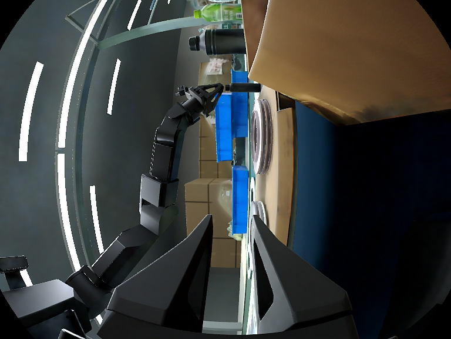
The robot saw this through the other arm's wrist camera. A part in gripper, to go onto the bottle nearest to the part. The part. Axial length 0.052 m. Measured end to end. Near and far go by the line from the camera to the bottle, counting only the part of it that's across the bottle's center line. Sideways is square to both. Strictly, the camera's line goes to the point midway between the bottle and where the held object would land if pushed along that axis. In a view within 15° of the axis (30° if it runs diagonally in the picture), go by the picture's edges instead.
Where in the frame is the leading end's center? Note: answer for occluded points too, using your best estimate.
(222, 88)

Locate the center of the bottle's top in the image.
(225, 87)

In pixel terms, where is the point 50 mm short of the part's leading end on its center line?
(209, 84)

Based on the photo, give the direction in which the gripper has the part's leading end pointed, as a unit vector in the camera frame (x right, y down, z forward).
[0.88, 0.42, -0.20]

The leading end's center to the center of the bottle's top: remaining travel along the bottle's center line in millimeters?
Can't tell exactly at this size: probably 0 to 38 mm. A closer look would help.

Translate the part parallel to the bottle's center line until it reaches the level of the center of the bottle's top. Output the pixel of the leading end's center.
(225, 88)

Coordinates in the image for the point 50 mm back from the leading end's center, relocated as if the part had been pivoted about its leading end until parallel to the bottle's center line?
(207, 89)

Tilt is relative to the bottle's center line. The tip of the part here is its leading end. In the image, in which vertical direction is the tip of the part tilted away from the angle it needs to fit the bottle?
Down

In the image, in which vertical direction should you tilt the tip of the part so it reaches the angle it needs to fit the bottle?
Up

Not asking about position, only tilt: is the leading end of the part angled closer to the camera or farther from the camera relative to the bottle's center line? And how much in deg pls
Unclear from this view: probably between 26 deg closer and 3 deg farther. A closer look or another angle would help.
